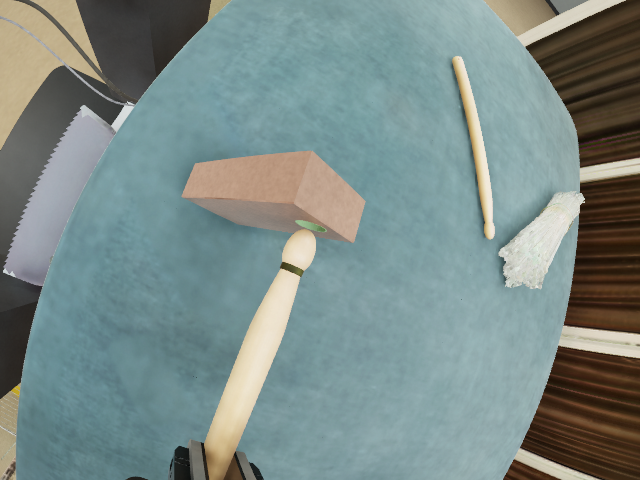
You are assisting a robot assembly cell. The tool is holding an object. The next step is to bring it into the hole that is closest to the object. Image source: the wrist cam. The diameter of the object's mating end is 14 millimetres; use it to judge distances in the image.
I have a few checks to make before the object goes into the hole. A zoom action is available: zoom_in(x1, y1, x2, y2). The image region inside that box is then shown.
zoom_in(270, 180, 410, 320)
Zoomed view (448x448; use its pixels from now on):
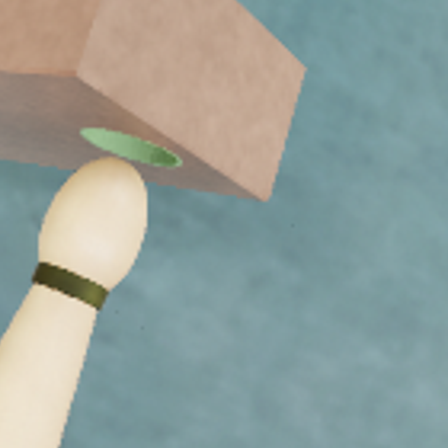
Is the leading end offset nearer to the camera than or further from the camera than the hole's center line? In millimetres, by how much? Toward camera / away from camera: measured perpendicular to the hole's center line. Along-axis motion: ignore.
Can't tell exactly from this view: somewhere between 11 mm nearer and 1 mm nearer. A closer look or another angle would help.
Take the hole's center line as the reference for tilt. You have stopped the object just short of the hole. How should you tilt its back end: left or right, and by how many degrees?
Right, 5°
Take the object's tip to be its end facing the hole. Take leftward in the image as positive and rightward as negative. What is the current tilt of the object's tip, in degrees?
-5°
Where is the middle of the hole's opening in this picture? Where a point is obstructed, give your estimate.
(131, 148)
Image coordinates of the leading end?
(122, 161)
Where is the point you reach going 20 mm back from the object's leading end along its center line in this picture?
(67, 290)
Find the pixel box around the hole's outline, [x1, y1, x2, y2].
[84, 129, 178, 165]
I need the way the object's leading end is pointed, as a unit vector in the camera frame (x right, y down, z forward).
[0.37, -0.90, 0.21]
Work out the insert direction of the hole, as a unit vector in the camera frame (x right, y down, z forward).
[0.29, -0.94, 0.17]
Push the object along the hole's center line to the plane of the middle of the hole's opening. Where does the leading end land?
(129, 139)
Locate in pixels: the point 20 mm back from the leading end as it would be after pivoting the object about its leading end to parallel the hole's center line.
(79, 295)
